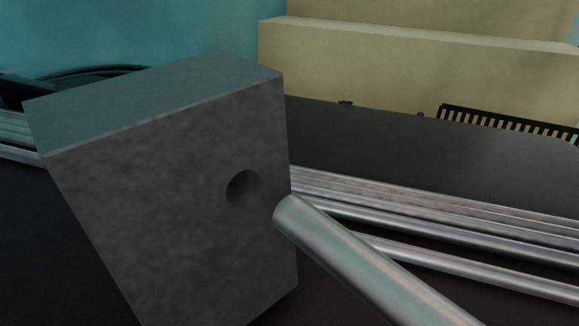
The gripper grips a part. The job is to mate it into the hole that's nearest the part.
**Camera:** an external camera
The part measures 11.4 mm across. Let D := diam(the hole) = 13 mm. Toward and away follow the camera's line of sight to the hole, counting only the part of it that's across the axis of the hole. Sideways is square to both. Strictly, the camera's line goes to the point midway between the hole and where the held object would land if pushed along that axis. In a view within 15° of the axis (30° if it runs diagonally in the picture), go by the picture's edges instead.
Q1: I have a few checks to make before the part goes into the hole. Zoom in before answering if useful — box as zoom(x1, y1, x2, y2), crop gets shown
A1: zoom(200, 126, 400, 326)
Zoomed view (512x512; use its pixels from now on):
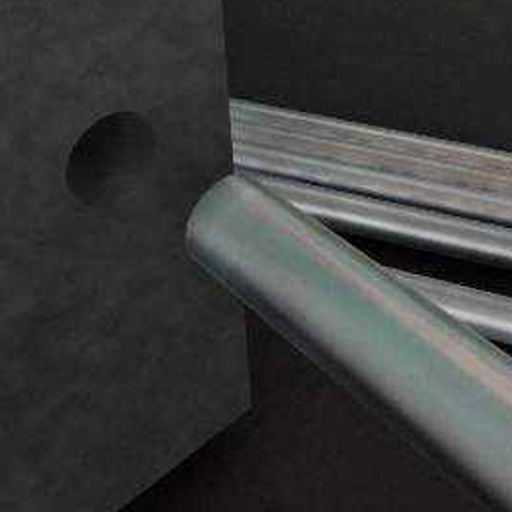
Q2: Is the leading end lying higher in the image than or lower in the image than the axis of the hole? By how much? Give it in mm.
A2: higher, 3.1 mm
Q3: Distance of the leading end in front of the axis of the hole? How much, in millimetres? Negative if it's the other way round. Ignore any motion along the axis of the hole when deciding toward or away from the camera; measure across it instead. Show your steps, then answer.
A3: Leading end at (224, 217), hole at (112, 159)
Gap along the axis ≈ 17.1 mm
Pushed straight in, it lands at (139, 149)
Its miss has a component of 14.7 px away from the viewer
Scale that way ≈ 5.54 px/mm
Offset = 14.7 / 5.54 = 2.7 mm
Answer: -2.7
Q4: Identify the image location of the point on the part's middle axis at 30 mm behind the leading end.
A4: (437, 382)
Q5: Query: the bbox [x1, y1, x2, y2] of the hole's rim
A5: [66, 111, 155, 205]
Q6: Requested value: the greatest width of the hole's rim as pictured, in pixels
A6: 107 px
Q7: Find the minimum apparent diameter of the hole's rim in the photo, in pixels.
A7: 74 px
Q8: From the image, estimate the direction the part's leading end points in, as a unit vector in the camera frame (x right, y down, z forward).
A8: [-0.64, -0.39, 0.66]
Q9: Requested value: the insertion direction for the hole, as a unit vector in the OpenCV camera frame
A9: [-0.64, -0.41, 0.65]
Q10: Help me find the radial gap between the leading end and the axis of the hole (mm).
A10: 4.1 mm
